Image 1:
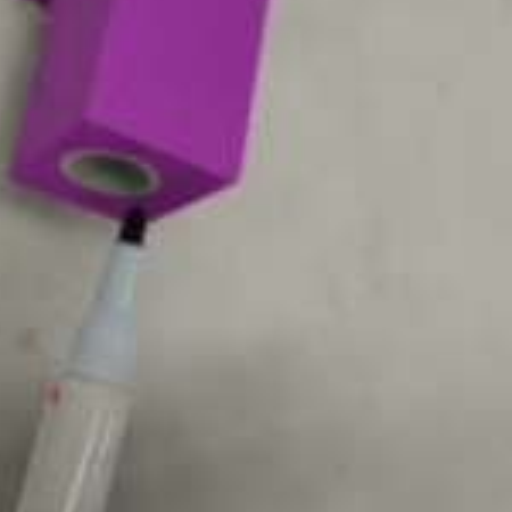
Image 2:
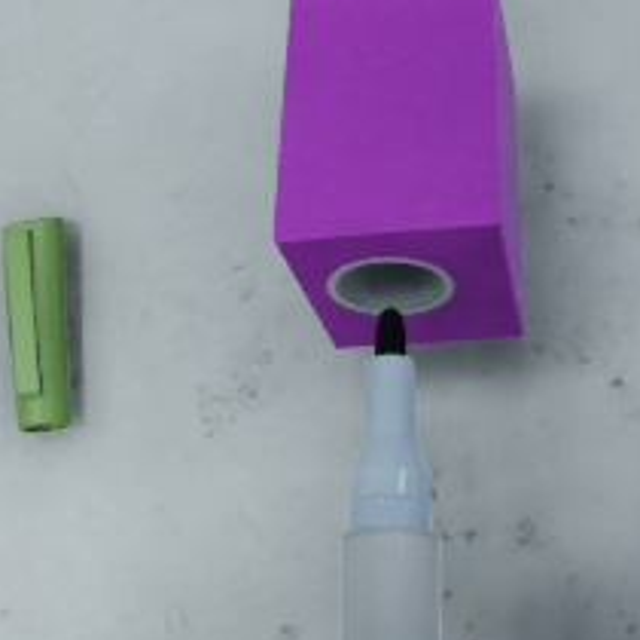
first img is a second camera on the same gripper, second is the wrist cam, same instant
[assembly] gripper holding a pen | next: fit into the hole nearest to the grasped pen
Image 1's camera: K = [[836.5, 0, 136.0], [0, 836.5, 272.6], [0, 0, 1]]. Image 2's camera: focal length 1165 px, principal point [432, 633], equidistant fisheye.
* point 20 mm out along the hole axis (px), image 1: [88, 275]
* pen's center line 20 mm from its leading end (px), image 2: [390, 451]
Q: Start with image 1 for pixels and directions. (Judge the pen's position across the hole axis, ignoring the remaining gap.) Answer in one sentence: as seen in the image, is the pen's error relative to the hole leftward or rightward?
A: Its error is rightward.
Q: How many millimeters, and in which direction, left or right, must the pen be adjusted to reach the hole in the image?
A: 6.3 mm, left
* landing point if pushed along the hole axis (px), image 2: [391, 252]
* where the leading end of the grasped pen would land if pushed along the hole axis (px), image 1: [147, 161]
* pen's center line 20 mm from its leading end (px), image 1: [110, 317]
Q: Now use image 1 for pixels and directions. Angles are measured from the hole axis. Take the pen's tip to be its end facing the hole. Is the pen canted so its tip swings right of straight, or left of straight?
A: Right
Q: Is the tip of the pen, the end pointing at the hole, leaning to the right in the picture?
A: Yes
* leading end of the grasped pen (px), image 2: [390, 308]
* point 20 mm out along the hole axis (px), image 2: [388, 414]
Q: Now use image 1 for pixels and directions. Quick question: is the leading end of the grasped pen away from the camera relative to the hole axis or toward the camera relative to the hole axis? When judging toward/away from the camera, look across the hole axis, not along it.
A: toward
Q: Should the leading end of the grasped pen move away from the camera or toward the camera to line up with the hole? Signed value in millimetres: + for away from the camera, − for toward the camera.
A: 8.7
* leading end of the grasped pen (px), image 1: [139, 206]
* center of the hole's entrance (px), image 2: [390, 287]
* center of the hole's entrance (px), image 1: [109, 174]
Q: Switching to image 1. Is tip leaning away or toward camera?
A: toward
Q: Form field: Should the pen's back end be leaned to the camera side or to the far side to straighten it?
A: The back end should be leaned 5.2° to the camera side.
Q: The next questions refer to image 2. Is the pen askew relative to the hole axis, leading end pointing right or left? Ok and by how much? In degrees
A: left, 0.5°
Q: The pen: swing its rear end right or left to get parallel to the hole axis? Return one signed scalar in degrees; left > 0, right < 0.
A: 0.5
